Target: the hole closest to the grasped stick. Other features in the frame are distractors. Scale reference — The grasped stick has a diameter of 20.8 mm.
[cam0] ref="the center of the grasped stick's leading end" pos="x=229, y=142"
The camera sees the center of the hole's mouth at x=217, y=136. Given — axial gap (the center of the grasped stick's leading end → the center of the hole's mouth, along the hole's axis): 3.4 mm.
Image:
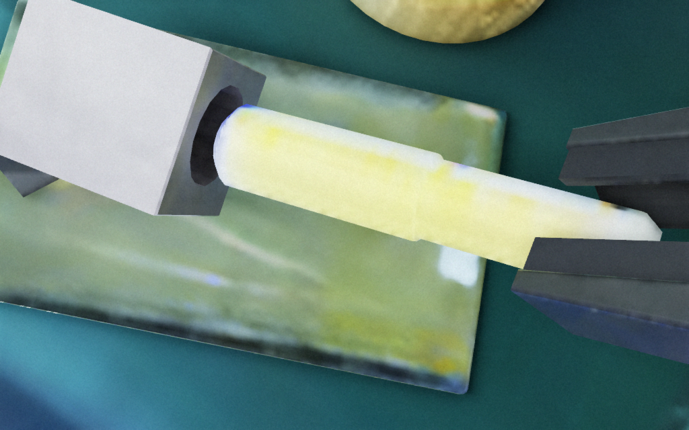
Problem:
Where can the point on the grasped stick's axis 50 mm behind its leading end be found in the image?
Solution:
x=414, y=194
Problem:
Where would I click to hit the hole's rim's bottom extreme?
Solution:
x=199, y=186
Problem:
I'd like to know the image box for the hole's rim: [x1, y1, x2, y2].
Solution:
[189, 85, 242, 186]
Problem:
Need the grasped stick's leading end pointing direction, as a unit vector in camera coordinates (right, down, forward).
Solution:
[-0.90, -0.27, 0.34]
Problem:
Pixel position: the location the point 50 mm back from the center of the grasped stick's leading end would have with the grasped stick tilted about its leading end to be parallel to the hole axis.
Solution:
x=414, y=210
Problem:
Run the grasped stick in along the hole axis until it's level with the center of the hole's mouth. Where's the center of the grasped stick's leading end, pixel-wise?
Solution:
x=217, y=138
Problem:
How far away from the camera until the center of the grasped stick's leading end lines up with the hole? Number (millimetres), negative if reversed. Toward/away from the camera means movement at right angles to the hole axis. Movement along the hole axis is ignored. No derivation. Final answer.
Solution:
-0.2
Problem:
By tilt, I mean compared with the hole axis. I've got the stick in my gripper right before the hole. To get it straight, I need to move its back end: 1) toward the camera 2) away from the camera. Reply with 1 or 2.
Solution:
2
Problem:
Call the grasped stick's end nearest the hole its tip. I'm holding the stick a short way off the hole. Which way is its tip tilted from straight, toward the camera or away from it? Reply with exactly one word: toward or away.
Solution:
away
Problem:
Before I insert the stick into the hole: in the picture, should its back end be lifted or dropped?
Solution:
Dropped
